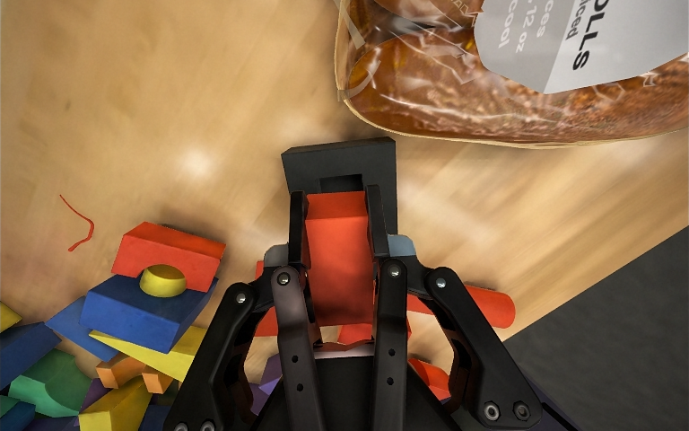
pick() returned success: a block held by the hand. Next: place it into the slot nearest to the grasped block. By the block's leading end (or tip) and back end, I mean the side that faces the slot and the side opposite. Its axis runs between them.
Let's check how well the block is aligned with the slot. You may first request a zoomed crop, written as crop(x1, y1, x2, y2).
crop(240, 130, 440, 330)
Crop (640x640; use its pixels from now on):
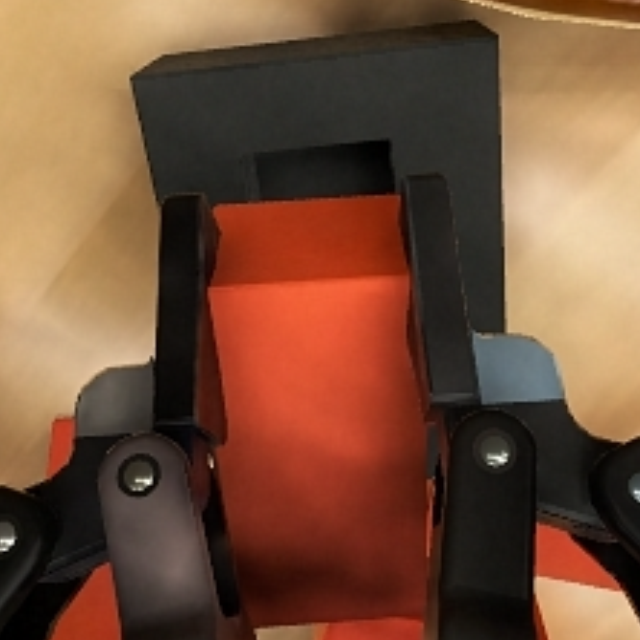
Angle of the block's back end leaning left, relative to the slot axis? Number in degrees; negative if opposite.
-4
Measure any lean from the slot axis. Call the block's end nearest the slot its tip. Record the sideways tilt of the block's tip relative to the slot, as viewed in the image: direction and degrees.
Left, 4°
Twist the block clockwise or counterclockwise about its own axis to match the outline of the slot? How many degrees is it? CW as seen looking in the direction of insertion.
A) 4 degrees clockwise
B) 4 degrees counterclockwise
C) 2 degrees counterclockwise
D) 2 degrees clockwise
B
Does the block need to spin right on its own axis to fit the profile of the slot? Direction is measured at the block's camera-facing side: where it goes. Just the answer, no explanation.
No
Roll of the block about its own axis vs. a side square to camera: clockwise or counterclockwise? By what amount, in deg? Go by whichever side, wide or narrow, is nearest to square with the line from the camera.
Counterclockwise, 1 degree
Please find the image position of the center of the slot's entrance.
(332, 285)
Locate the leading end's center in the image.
(317, 359)
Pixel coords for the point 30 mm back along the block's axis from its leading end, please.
(321, 445)
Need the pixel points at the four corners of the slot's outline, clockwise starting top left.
(239, 154), (390, 138), (412, 399), (281, 410)
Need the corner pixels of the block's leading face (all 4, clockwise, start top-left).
(213, 203), (399, 192), (402, 486), (249, 497)
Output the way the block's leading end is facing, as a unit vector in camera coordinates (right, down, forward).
[-0.05, -0.43, 0.90]
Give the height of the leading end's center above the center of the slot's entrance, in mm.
39.1 mm
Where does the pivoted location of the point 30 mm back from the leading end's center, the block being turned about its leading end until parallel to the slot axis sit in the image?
(311, 441)
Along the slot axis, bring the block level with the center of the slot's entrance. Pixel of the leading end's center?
(322, 285)
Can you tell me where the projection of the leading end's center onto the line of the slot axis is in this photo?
(328, 359)
